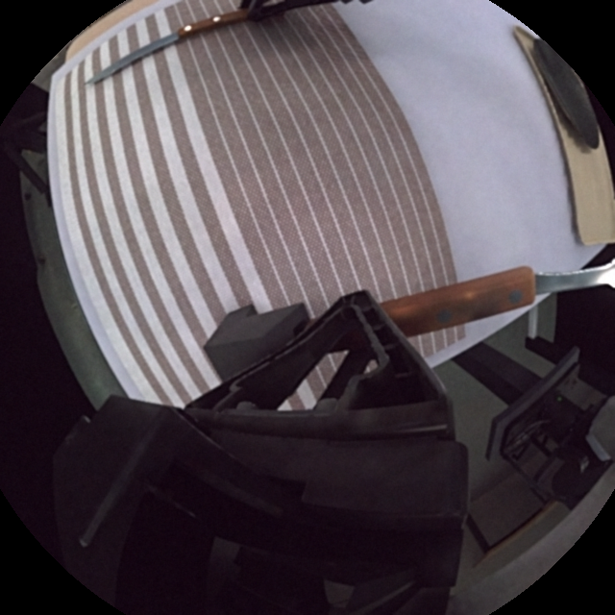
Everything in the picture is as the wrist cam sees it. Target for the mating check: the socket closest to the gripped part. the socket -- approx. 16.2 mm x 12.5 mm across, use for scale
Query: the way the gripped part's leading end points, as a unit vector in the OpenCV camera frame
[-0.81, 0.22, 0.54]
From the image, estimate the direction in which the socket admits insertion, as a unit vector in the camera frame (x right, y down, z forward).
[-0.81, 0.20, 0.54]
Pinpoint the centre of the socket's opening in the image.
(305, 339)
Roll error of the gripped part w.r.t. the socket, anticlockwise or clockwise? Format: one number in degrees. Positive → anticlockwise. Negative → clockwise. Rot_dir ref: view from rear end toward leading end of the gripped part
12
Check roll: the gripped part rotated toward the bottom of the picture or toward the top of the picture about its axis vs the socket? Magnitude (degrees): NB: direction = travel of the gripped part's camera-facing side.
12° down
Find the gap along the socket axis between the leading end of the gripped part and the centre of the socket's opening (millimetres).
2.6
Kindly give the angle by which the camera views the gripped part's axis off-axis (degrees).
57
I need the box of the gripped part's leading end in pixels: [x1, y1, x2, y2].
[300, 319, 322, 356]
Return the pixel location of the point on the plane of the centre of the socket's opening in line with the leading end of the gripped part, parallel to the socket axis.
(307, 338)
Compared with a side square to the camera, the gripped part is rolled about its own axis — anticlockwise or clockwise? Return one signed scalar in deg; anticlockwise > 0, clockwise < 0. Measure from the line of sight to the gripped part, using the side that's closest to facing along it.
35
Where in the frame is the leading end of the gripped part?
(312, 337)
